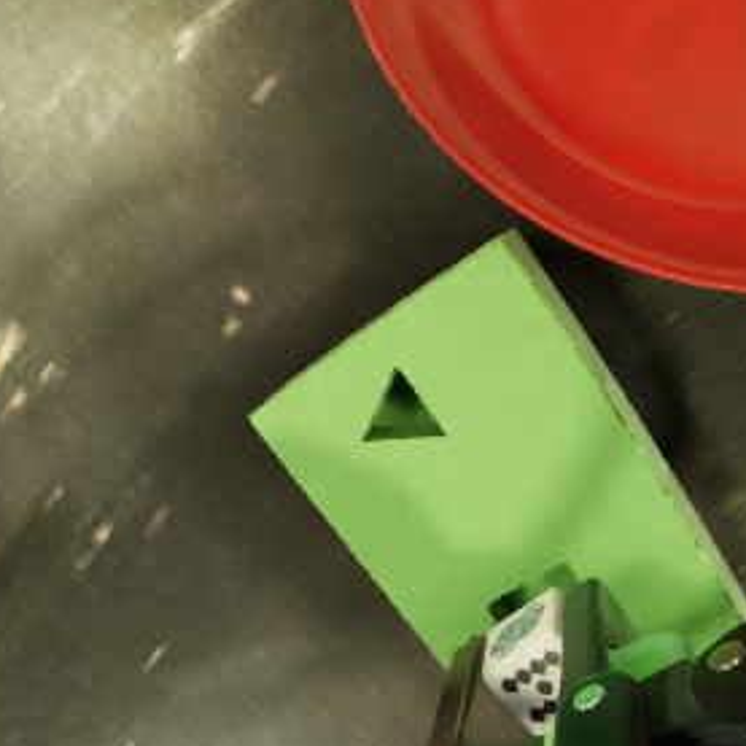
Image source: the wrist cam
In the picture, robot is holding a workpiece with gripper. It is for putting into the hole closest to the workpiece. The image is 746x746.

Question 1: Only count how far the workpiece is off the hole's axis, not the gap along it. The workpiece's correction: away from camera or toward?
Away from the camera.

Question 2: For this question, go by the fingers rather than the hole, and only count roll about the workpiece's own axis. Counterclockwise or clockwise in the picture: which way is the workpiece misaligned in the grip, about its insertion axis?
counterclockwise

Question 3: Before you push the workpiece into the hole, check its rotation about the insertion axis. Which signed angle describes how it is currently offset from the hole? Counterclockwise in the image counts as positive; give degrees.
+5°

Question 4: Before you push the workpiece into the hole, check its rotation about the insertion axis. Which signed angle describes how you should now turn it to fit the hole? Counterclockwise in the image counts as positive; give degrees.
-5°
